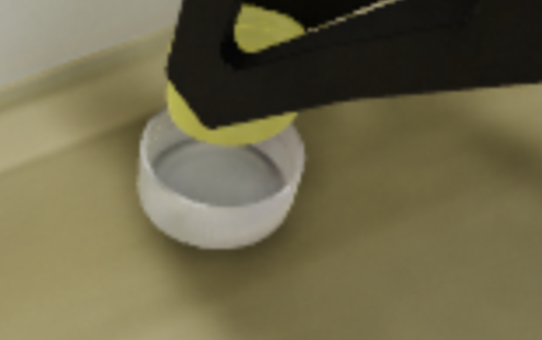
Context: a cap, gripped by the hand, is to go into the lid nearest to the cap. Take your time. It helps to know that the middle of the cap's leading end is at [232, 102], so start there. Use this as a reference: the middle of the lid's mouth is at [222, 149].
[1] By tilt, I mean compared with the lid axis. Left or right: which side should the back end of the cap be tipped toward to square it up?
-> Right
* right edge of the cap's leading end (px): [299, 107]
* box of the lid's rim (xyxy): [145, 95, 300, 207]
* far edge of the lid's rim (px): [232, 96]
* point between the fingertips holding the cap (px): [221, 55]
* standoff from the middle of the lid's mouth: 11.0 mm
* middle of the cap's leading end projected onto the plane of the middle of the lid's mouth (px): [223, 149]
